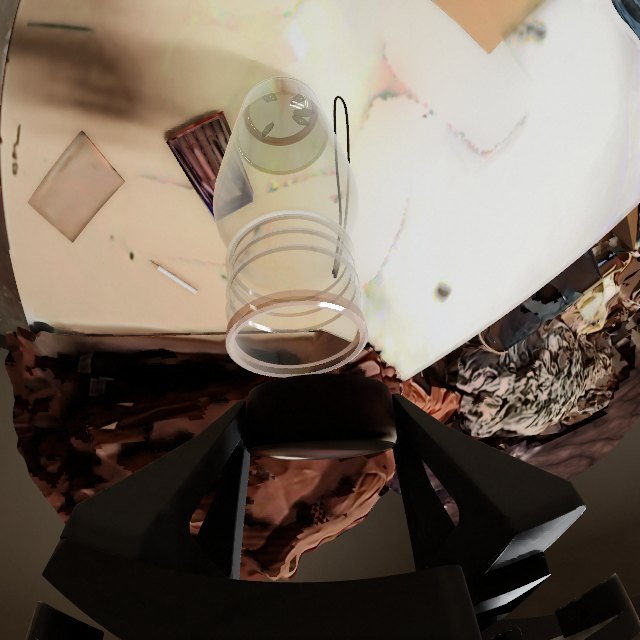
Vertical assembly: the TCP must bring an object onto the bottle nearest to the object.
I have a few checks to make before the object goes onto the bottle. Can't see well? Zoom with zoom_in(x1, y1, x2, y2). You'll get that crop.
zoom_in(130, 260, 450, 580)
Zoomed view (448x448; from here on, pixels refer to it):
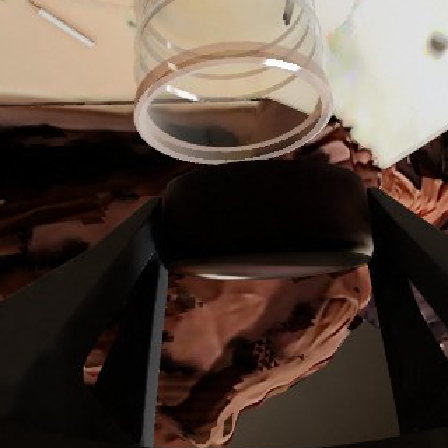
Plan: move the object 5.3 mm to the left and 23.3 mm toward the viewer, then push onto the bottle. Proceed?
No. Tilt the object's back end 4.2° to the right and 4.2° toward the viewer, pivoting on its leading end. Then make that move, and guide it straight on.
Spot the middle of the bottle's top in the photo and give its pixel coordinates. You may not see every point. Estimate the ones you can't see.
[234, 123]
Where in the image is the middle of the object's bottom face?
[264, 195]
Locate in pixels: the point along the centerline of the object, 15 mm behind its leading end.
[267, 249]
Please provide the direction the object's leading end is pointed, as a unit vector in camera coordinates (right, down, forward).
[-0.05, -0.85, 0.52]
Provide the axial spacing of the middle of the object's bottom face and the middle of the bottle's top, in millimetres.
9.5
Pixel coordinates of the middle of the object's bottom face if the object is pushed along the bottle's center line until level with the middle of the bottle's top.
[260, 163]
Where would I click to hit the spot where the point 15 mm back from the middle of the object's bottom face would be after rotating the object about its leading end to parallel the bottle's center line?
[271, 248]
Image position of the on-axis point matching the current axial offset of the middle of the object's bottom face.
[238, 159]
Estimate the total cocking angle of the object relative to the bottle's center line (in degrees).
5.9
